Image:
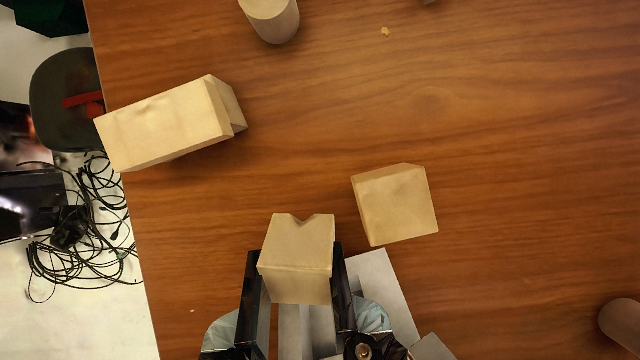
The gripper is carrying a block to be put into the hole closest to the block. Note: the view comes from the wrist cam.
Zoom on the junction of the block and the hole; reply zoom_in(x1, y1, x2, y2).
zoom_in(220, 160, 420, 360)
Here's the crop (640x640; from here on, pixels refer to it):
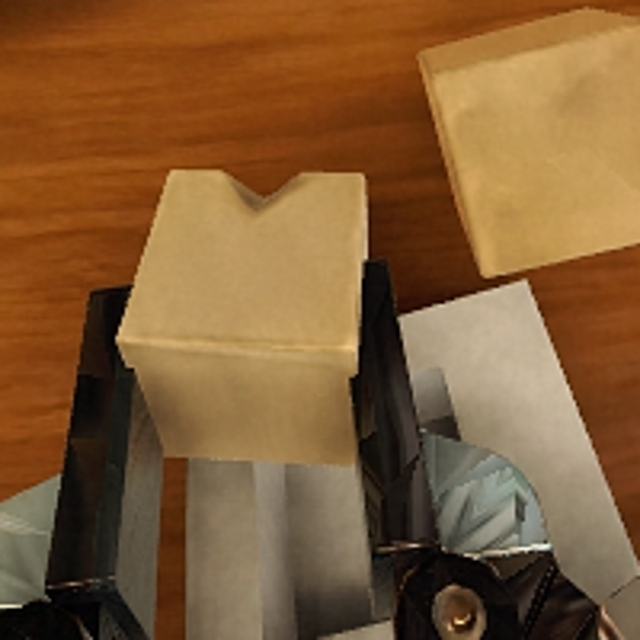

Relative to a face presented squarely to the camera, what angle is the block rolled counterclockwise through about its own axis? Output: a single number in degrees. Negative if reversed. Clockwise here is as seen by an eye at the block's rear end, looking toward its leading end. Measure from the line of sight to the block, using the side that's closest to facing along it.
-16

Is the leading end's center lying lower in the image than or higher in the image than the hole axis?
higher

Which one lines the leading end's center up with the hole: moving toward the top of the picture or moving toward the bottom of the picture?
down

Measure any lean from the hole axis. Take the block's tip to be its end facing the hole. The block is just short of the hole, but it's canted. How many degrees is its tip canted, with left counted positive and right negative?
+14°

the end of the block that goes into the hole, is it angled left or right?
left

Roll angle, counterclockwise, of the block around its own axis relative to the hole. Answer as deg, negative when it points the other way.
-12

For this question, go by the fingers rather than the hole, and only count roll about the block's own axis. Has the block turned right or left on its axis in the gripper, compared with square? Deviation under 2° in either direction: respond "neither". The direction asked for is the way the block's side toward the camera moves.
left

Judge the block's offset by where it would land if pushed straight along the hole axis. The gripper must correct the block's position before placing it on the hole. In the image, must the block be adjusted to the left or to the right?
To the right

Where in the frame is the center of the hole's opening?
[361, 494]

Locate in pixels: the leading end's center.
[272, 369]

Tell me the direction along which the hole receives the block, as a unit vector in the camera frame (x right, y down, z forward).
[0.29, 0.74, 0.61]

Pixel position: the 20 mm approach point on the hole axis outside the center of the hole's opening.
[324, 438]

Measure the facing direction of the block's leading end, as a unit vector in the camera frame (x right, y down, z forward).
[0.06, 0.79, 0.61]

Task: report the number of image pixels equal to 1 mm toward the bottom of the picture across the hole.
6.7

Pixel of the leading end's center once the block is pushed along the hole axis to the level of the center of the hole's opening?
[312, 430]
